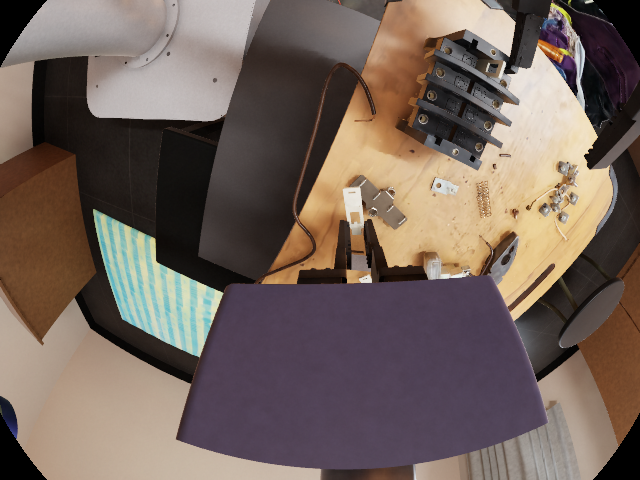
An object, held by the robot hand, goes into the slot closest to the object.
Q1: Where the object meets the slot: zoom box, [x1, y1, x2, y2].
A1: [300, 170, 400, 270]
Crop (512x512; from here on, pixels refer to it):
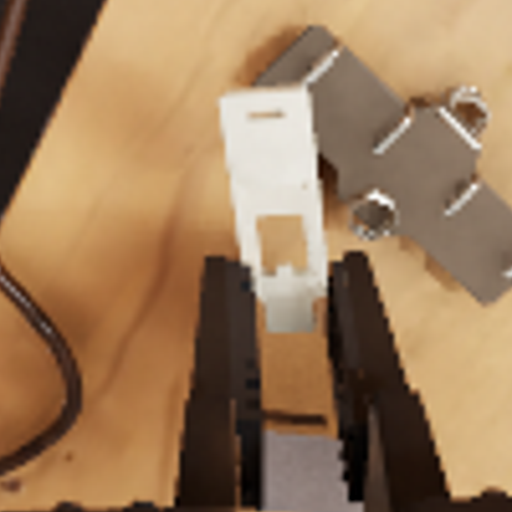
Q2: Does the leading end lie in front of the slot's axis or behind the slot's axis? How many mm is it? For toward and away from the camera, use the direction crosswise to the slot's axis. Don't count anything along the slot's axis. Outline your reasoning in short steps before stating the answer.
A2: Leading end at [291, 328], slot at [285, 417]
Gap along the axis ≈ 12.7 mm
Pushed straight in, it lands at [280, 396]
Its miss has a component of 19.6 px away from the viewer
Scale that way ≈ 3.66 px/mm
Offset = 19.6 / 3.66 = 5.4 mm
Answer: 5.4 mm behind
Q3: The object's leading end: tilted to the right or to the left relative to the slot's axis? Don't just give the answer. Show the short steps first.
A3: Leading end at [291, 328]
30 mm back along its center line: [270, 150]
If it were straight, that would be at [320, 148]
The difference has a component of 48.9 px to the left
At about 7.12 px/mm, that's 48.9 / 7.12 = 6.9 mm
Its tail end leans asin(6.9 / 30) = 13° that way, so its leading end points to the right
Answer: Right
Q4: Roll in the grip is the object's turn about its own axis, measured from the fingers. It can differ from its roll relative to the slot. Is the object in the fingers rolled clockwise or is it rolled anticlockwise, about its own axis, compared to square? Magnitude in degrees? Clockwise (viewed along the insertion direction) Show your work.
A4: Across its leading end, its midline runs from [266, 329] to [317, 327]
Square in the fingers, that would run from [266, 331] to [317, 325]
So it's rolled about 8° clockwise
Answer: 8 deg clockwise
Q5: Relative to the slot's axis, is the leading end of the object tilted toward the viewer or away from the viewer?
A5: Away
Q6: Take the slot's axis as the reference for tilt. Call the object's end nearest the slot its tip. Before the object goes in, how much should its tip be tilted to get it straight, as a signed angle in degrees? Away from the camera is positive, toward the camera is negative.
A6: -3°
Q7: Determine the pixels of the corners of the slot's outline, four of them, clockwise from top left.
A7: [243, 407], [326, 415], [327, 427], [243, 419]
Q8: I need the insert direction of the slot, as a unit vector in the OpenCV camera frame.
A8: [-0.06, 0.83, 0.55]
